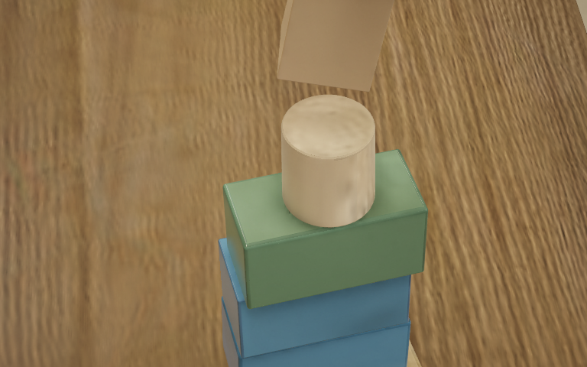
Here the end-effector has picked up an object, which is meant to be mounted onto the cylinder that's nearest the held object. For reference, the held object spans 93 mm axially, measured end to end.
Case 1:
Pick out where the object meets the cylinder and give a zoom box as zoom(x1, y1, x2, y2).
zoom(210, 0, 450, 240)
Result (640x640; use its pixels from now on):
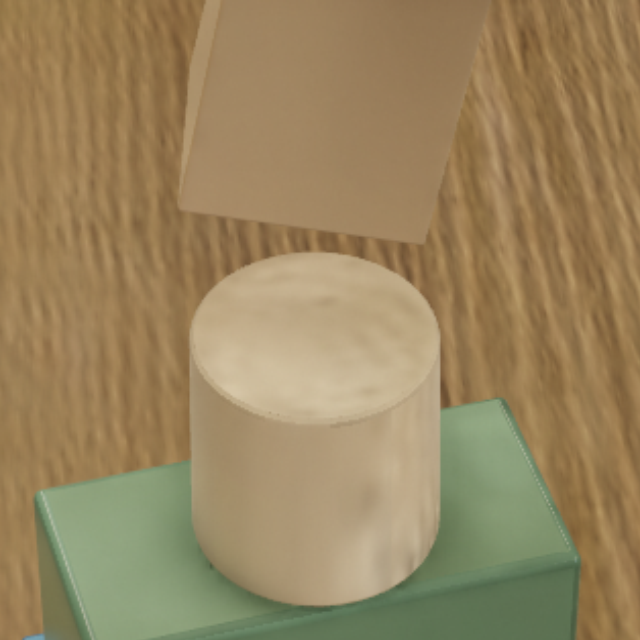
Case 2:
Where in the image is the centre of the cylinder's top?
(314, 332)
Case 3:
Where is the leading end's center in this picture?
(304, 166)
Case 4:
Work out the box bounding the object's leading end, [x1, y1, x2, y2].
[176, 86, 426, 247]
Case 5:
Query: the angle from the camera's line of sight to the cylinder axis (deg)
47°
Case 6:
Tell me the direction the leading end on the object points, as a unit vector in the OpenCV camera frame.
[-0.16, 0.59, 0.79]
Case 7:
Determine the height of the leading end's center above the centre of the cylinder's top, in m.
0.0268 m
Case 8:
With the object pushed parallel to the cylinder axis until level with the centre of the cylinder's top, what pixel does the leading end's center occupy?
(305, 343)
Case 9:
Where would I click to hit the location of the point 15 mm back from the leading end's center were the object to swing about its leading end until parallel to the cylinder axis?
(303, 61)
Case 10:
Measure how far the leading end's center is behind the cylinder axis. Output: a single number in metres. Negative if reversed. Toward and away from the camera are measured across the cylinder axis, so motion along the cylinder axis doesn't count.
-0.0018
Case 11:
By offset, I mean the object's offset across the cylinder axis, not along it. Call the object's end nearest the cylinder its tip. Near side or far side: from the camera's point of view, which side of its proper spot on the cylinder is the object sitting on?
Near side
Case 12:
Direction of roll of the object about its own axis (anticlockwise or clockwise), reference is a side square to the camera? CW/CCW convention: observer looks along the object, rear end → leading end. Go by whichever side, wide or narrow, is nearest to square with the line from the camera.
anticlockwise
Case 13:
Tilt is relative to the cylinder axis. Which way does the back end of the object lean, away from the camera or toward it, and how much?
Toward the camera, 8 degrees.
